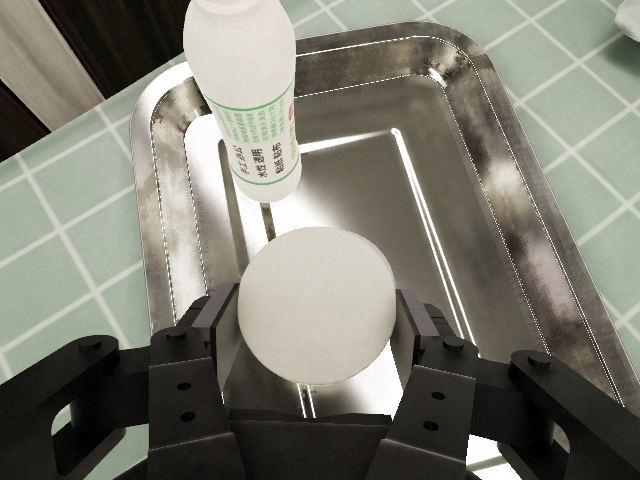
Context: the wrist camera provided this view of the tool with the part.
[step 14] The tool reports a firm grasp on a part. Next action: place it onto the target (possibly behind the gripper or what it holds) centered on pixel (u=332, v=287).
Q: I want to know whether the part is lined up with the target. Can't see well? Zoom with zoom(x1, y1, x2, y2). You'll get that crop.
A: zoom(160, 180, 440, 460)
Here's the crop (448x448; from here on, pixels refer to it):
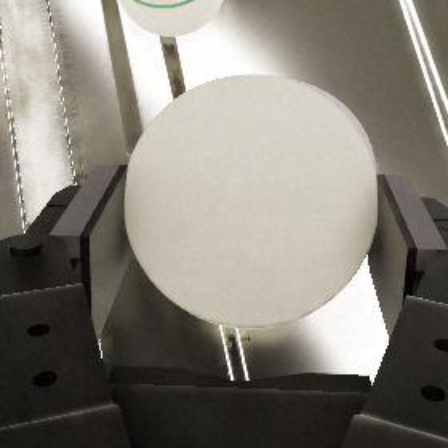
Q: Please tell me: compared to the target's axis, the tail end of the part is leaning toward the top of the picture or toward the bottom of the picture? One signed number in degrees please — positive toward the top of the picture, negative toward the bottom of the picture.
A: -1
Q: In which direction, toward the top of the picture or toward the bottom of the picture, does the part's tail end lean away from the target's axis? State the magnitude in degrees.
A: Down, 1°
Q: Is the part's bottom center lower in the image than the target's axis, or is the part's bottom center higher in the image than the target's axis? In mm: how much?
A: Lower, 7.5 mm
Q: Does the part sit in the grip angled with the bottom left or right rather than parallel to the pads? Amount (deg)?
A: 0°
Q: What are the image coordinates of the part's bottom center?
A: x=251, y=203
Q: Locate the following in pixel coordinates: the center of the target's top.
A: x=276, y=171
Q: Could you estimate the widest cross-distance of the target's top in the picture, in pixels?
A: 201 px
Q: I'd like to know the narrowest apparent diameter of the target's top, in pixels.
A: 195 px
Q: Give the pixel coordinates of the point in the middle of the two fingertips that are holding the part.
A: x=250, y=217
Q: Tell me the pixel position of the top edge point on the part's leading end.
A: x=251, y=90
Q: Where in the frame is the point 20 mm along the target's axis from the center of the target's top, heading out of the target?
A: x=279, y=147
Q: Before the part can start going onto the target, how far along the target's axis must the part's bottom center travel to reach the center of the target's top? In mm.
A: Hard to tell from nearly end-on: about 0 to 7 mm. A side view would help.
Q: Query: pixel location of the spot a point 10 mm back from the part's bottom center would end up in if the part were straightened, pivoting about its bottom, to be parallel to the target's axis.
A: x=251, y=193
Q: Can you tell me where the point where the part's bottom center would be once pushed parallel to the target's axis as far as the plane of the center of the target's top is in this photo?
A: x=251, y=204
